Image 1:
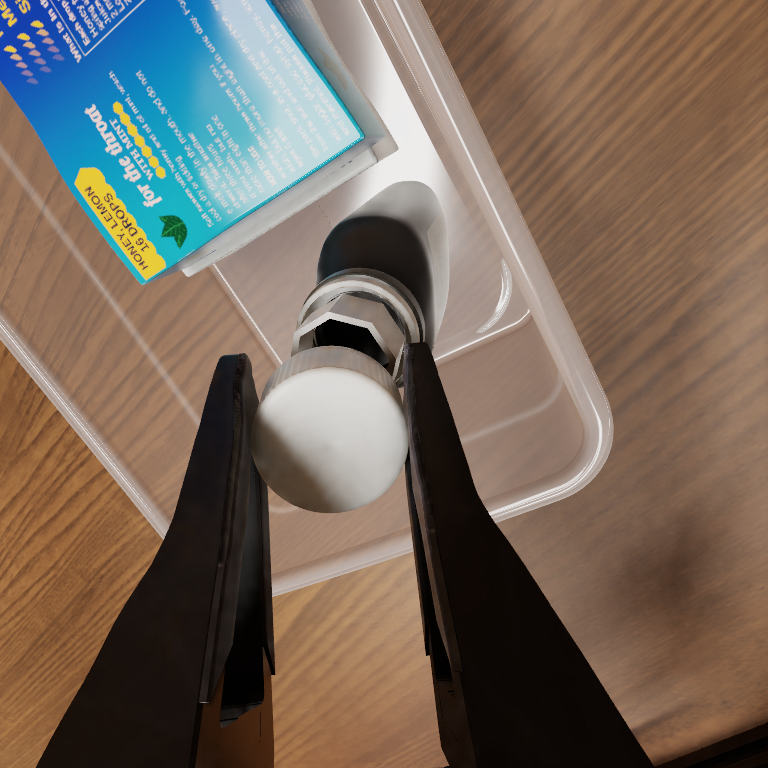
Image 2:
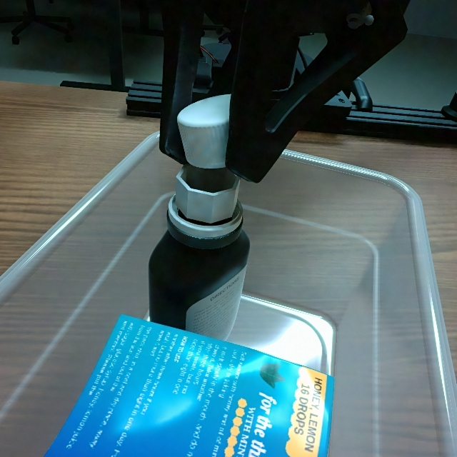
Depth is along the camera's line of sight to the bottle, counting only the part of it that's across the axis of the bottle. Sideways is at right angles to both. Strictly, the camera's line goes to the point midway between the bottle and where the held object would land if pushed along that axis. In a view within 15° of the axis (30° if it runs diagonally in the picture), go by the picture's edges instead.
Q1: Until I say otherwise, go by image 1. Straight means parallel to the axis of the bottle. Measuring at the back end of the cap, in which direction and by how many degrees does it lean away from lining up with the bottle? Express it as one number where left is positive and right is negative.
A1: -8°

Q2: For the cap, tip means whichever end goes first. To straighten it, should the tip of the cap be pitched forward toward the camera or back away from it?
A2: The tip should be pitched forward toward the camera.

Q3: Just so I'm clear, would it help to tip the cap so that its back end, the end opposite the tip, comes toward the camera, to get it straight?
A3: No

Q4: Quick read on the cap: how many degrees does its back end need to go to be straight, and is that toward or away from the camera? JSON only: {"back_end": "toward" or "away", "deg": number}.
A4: {"back_end": "away", "deg": 15}

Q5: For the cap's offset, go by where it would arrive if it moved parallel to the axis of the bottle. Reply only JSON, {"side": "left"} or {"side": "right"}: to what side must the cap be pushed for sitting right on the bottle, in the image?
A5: {"side": "left"}

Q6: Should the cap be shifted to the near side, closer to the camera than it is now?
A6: Yes

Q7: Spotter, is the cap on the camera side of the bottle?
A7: No
